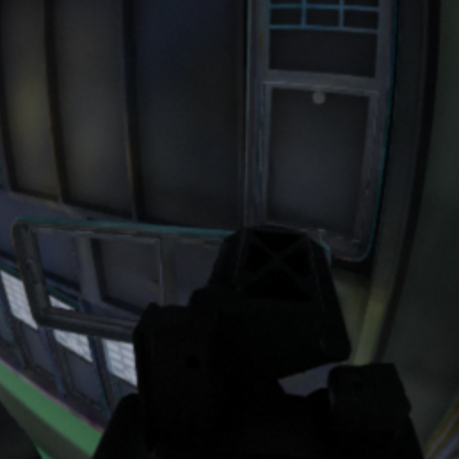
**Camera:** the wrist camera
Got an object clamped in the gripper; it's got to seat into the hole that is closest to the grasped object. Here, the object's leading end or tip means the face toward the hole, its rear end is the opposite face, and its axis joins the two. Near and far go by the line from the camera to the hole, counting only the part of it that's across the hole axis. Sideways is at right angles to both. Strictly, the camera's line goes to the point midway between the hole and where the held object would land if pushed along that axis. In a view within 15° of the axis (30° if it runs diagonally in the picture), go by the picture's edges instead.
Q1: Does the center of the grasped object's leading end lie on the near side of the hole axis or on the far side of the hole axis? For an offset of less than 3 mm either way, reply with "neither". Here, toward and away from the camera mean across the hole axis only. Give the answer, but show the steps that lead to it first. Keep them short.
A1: Leading end at (159, 285), hole at (185, 292)
Gap along the axis ≈ 37.1 mm
Pushed straight in, it lands at (205, 249)
Its miss has a component of 43.0 px to the near side
Scale that way ≈ 1.45 px/mm
Offset = 43.0 / 1.45 = 29.7 mm
So: near side
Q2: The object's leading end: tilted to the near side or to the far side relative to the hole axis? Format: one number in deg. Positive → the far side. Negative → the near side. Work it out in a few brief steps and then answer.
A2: Leading end at (159, 285)
10 mm back along its center line: (151, 299)
If it were straight, that would be at (144, 297)
The difference has a component of 3.6 px to the near side
At about 1.61 px/mm, that's 3.6 / 1.61 = 2.2 mm
Its rear end leans asin(2.2 / 10) = 13° that way, so its leading end points to the far side
So: 13
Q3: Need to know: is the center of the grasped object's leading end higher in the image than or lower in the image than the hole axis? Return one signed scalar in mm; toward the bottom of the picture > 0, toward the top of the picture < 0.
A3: -9.8
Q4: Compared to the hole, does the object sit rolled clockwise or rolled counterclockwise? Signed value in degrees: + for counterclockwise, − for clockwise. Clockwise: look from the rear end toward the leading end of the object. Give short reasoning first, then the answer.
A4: Across its leading end, its midline runs from (29, 268) to (320, 301)
Matched to the hole, that would run from (30, 269) to (321, 299)
So it's rolled about 1° clockwise
So: -1
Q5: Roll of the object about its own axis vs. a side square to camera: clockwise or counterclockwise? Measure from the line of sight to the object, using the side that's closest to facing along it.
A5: counterclockwise
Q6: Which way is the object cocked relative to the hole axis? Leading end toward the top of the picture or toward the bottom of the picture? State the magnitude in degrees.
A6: 13 degrees up
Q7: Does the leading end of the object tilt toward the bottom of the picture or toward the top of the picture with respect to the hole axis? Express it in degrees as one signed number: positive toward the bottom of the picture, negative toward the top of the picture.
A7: -13
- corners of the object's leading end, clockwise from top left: (18, 213), (330, 237), (311, 353), (41, 316)
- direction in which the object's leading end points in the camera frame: [0.14, -0.42, 0.90]
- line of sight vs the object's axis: 37 degrees
